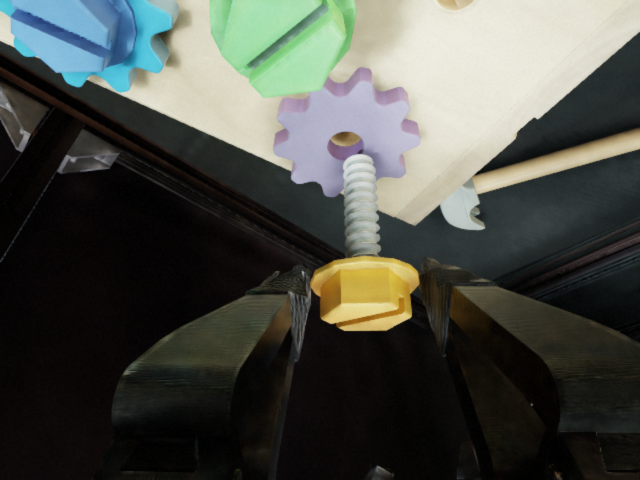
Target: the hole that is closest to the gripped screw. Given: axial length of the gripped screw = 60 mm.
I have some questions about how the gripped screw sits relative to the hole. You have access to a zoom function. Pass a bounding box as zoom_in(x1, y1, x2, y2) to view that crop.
zoom_in(260, 110, 420, 270)
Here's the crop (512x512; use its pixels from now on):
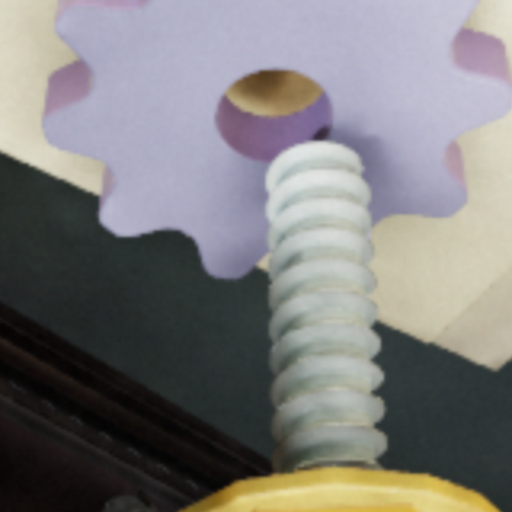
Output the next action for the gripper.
Swing the gripped screw's tail end 10 deg nearer to the camera, pivoting on its leading end. Move the gripped screw 4 mm to the left and 4 mm nearer to the camera. Then slide it straight in.
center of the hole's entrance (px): (274, 118)
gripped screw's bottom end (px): (314, 168)
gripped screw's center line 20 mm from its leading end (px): (320, 314)
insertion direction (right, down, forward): [0.03, -0.77, 0.64]
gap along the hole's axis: 5 mm
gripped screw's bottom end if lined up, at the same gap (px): (274, 145)
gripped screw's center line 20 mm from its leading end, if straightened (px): (319, 293)
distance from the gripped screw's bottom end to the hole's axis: 6 mm
